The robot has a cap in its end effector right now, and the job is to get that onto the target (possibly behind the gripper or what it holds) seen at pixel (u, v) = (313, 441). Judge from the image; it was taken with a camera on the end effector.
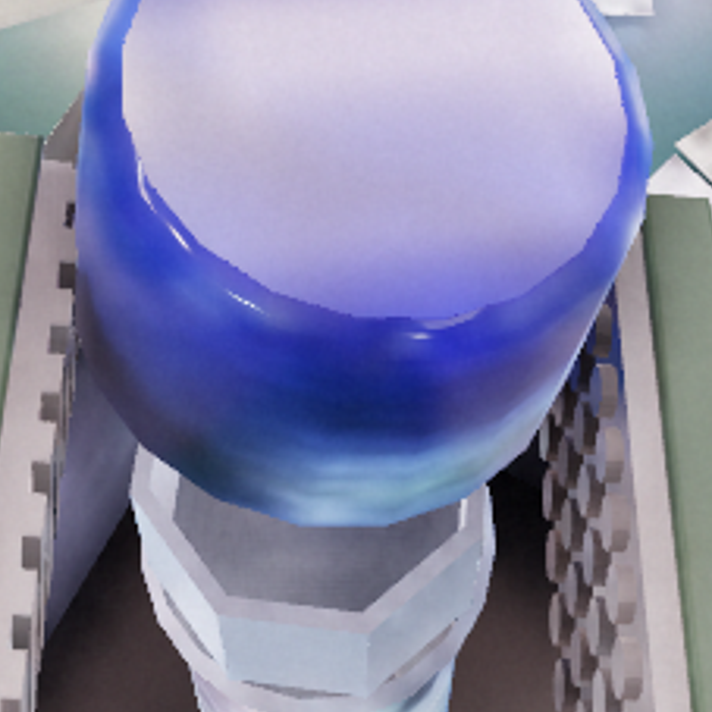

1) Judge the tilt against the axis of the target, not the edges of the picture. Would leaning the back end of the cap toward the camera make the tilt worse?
No
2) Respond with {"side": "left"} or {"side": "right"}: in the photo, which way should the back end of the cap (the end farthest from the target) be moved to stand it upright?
{"side": "left"}
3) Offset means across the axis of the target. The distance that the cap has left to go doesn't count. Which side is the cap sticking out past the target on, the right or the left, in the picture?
right
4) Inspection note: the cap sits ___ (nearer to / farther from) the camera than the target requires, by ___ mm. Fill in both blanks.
Farther from, 1.5 mm
